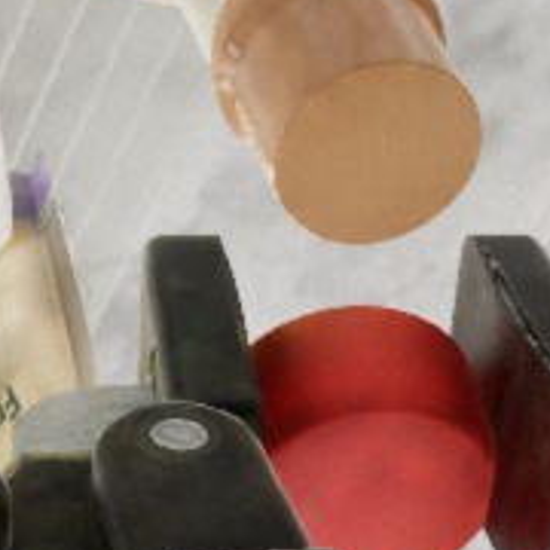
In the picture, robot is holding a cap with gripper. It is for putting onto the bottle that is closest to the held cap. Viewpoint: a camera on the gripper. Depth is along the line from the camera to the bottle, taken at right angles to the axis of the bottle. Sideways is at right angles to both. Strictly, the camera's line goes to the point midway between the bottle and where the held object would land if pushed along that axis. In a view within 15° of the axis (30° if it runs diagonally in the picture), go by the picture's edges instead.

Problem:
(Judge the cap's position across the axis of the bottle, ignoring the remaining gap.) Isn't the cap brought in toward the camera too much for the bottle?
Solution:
No
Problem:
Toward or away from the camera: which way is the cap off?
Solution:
Away from the camera
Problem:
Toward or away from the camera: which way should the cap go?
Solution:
Toward the camera
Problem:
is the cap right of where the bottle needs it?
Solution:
no
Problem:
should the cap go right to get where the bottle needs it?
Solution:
yes
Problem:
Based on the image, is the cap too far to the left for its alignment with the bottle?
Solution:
Yes
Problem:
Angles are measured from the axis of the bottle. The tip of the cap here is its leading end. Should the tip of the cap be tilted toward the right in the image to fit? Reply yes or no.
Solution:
no
